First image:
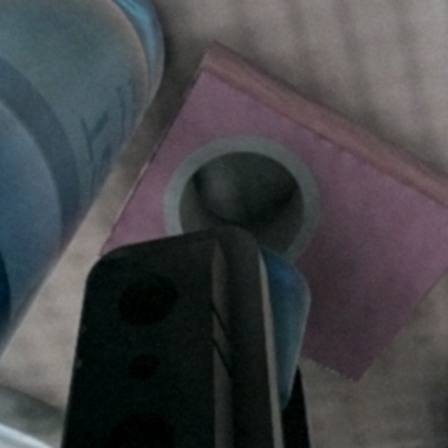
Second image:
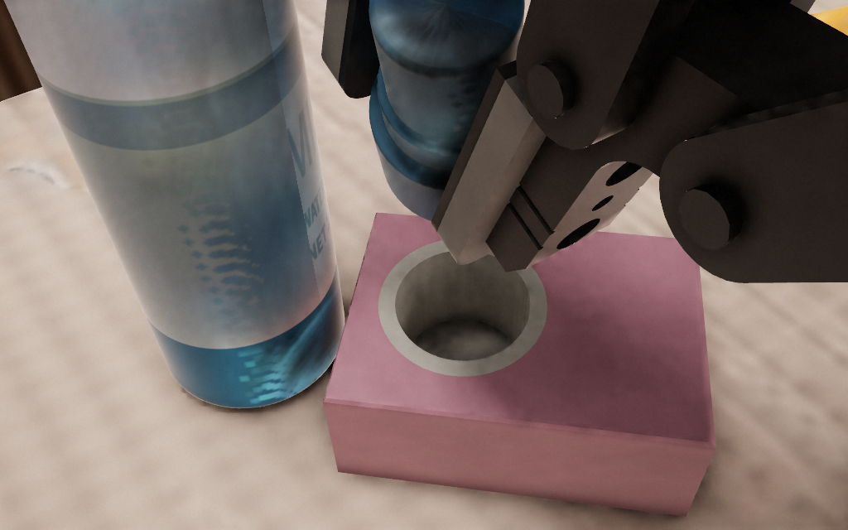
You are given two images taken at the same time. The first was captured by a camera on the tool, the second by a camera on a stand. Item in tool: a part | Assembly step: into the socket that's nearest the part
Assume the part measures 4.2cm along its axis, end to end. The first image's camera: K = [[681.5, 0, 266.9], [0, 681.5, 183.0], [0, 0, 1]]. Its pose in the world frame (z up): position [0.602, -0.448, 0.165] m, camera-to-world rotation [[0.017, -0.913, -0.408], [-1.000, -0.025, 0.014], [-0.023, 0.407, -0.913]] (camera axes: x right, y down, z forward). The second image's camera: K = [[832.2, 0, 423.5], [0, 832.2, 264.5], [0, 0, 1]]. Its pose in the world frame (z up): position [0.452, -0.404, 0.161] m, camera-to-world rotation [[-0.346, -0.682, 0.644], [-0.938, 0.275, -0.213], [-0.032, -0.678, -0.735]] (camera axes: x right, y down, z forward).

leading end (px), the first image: (233, 282)
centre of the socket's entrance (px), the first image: (241, 212)
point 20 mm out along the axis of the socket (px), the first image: (234, 265)
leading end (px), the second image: (457, 151)
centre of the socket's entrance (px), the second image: (462, 302)
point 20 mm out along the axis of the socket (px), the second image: (463, 223)
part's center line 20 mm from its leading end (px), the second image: (452, 88)
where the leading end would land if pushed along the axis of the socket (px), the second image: (457, 285)
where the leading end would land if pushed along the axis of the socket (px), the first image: (244, 194)

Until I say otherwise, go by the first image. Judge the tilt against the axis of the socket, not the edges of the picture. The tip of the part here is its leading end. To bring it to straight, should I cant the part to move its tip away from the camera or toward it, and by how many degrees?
Tip away from the camera, 24°

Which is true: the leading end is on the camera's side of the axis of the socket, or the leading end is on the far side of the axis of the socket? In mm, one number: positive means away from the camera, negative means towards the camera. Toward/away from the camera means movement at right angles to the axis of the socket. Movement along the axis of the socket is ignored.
-4.1

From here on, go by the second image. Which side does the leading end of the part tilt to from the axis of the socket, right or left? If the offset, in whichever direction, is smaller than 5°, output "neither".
neither

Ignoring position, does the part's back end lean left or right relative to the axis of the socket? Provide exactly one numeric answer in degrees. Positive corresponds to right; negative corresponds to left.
-2
